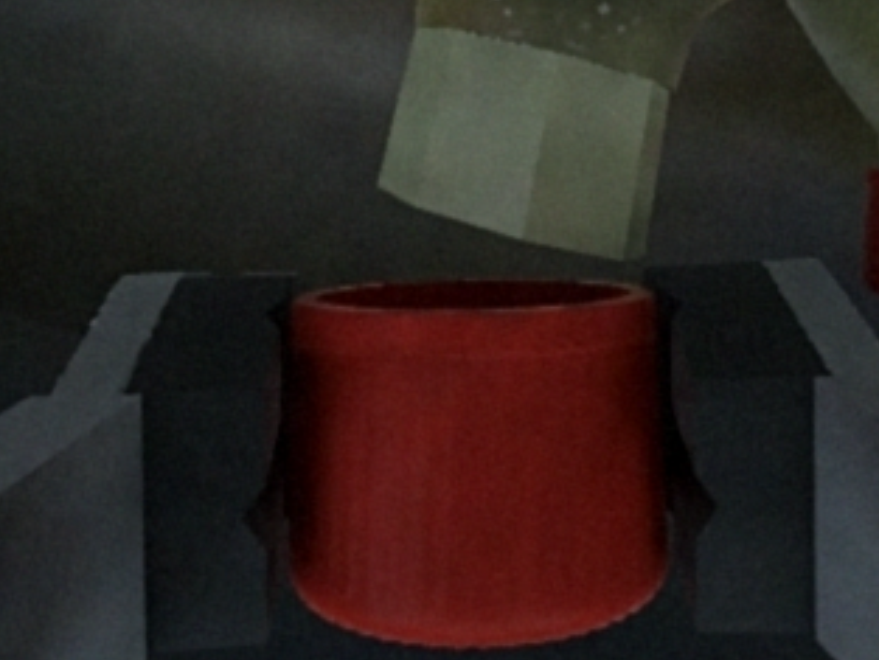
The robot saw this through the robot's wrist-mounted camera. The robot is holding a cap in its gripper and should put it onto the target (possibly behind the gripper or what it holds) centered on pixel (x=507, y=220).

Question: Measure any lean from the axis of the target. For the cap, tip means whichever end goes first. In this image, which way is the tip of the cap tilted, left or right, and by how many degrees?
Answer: Left, 15 degrees
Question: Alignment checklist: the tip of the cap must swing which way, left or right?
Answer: right
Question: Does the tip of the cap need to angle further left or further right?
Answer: Further right
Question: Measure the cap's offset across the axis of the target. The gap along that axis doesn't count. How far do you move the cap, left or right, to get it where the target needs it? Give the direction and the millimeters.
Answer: 1.7 mm right
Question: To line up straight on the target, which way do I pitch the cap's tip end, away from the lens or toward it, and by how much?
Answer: Toward the lens, 4°
